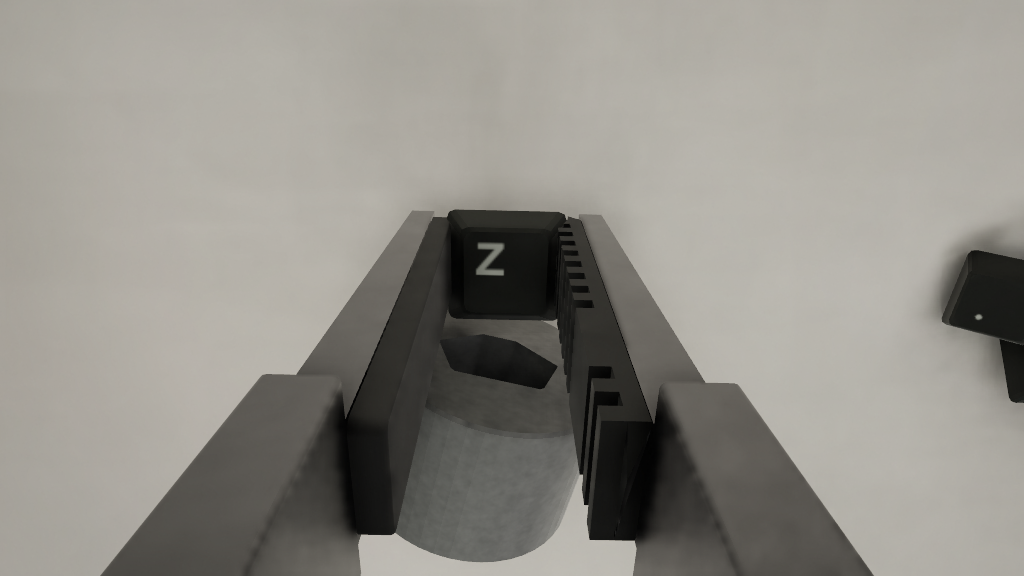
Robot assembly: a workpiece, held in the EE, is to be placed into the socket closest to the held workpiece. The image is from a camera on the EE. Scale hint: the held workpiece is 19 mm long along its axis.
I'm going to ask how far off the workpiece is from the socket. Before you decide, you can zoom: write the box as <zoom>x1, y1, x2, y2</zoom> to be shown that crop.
<zoom>390, 170, 650, 430</zoom>
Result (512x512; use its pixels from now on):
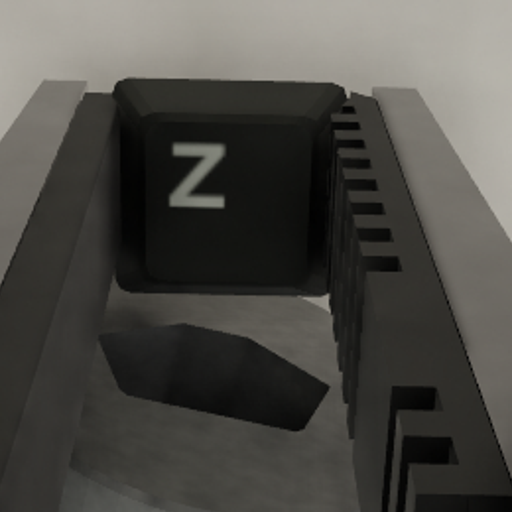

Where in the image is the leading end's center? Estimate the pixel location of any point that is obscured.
(225, 301)

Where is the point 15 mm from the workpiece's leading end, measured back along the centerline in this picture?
(229, 128)

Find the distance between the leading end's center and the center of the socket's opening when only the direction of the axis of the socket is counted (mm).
3 mm

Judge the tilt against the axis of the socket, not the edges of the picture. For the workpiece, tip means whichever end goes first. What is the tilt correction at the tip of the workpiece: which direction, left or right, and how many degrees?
Left, 13°

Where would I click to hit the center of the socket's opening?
(214, 369)

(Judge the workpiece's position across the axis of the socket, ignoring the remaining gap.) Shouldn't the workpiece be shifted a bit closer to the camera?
Yes

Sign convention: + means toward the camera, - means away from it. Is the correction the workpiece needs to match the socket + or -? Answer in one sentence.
The correction is +.

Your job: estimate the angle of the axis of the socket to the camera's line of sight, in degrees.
59°

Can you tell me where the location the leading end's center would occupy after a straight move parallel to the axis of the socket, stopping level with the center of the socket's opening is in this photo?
(217, 330)

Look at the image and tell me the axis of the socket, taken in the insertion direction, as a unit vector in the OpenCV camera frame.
[-0.25, 0.88, 0.41]
